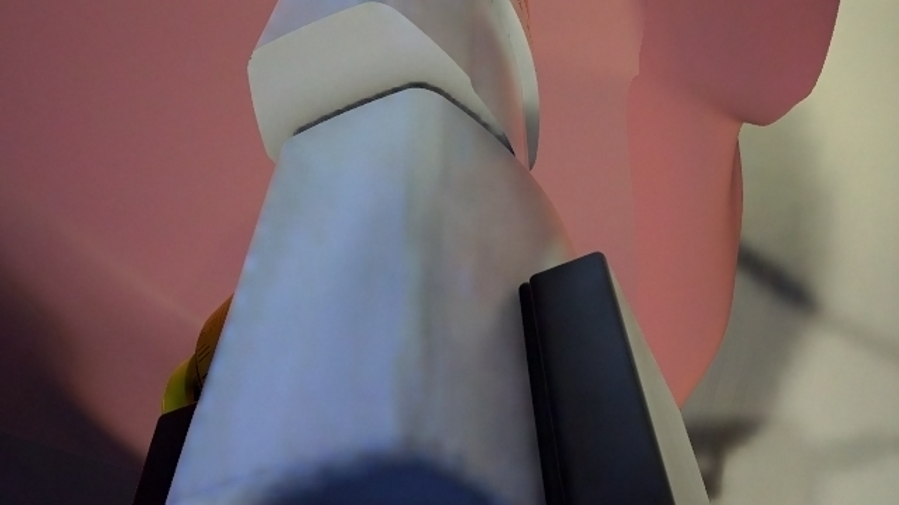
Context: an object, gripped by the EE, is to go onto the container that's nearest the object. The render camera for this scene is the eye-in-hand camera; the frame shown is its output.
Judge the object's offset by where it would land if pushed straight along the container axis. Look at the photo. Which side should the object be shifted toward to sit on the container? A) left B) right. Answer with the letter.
A
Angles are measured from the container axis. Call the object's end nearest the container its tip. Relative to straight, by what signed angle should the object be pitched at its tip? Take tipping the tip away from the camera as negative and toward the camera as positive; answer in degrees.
+3°
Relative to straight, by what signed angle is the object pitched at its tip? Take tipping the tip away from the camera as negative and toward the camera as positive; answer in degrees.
-3°
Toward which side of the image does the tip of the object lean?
Left
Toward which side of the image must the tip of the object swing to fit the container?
Right
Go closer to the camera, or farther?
Closer.
